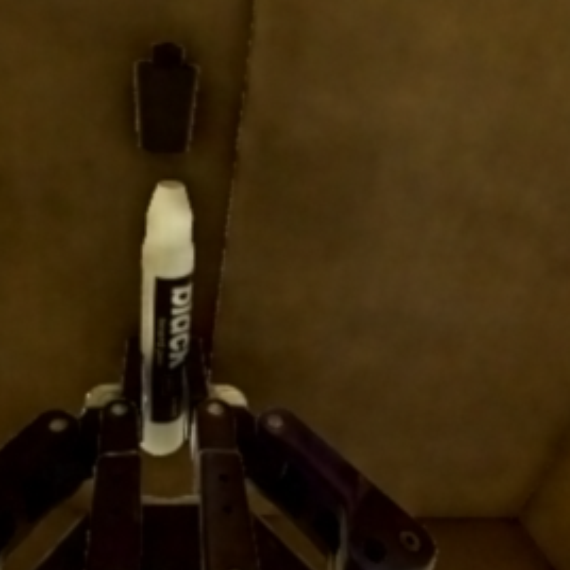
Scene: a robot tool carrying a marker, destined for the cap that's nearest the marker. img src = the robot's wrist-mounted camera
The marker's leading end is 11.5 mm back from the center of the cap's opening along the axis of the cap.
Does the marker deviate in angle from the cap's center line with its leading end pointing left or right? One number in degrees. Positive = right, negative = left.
-0.3
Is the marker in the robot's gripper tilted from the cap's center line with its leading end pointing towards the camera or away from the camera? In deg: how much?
0.5 degrees towards
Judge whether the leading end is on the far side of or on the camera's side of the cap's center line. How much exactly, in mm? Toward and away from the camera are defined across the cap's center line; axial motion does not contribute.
Unclear from this view: probably between 9.0 mm to the camera's side and 3.0 mm to the far side. I'd look again from closer, or from another side.
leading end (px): (170, 184)
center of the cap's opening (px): (163, 147)
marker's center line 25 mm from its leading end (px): (167, 256)
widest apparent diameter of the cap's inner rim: 49 px
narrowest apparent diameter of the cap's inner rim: 11 px
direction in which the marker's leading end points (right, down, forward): [0.07, -0.87, -0.48]
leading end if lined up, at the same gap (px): (162, 184)
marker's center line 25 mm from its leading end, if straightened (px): (167, 257)
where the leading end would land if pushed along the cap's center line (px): (172, 147)
